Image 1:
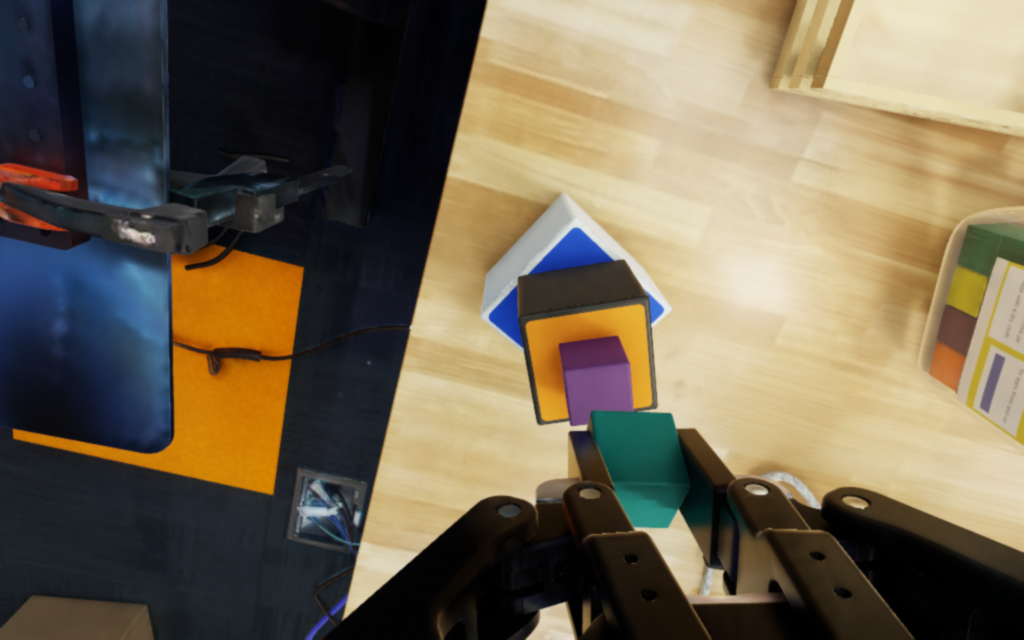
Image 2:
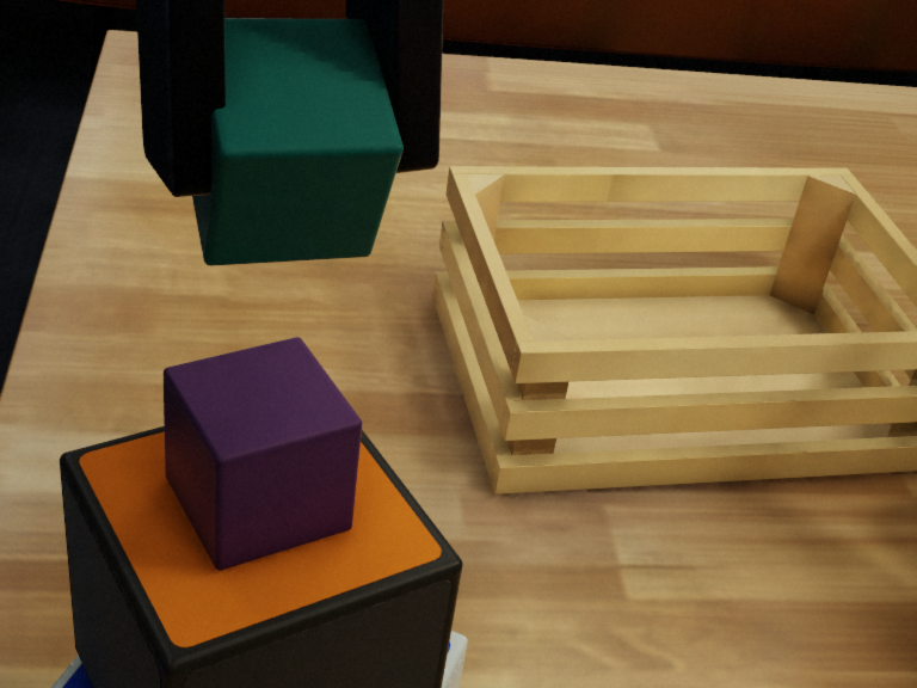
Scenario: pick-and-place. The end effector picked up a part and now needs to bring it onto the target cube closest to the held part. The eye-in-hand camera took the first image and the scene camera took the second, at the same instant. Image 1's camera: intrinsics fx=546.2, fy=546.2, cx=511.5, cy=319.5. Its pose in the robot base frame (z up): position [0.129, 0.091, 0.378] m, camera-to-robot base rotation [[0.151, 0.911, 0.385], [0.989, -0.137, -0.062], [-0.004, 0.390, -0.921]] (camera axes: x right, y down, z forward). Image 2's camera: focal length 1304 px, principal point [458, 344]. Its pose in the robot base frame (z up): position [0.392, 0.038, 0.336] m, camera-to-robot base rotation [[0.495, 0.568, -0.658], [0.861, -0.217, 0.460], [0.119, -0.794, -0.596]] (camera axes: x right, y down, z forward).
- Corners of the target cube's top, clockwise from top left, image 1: [562, 371], [630, 362], [635, 419], [570, 428]
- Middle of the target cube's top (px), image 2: [261, 393]
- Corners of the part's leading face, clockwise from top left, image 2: [180, 136], [338, 133], [371, 259], [204, 269]
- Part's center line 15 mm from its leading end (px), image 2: [288, 131]
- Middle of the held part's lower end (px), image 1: [623, 434]
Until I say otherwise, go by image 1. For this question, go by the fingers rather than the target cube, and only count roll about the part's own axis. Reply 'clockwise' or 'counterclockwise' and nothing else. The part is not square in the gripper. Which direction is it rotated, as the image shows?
clockwise
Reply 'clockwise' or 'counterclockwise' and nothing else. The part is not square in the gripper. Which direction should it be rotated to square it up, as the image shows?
counterclockwise
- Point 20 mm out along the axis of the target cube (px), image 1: [607, 425]
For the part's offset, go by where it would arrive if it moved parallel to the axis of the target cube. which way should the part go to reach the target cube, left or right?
left
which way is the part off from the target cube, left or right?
right
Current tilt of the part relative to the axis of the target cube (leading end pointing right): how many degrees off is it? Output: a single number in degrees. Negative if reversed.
6
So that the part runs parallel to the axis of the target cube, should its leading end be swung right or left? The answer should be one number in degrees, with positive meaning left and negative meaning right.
6
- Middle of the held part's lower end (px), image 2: [275, 197]
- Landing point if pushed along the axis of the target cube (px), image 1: [607, 382]
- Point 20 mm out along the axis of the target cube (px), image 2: [265, 293]
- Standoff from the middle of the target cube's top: 34 mm
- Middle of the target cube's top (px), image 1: [599, 396]
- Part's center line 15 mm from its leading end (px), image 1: [631, 476]
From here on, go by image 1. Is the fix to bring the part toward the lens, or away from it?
Away from the lens, 5 mm.
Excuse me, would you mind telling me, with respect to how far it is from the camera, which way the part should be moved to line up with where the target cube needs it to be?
Farther from the camera
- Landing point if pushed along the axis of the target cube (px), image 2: [268, 369]
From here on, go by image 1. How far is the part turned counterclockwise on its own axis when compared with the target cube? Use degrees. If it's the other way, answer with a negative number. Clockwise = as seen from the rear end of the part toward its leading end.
-12
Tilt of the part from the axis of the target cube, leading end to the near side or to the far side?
Near side
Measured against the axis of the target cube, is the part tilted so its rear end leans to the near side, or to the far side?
Far side
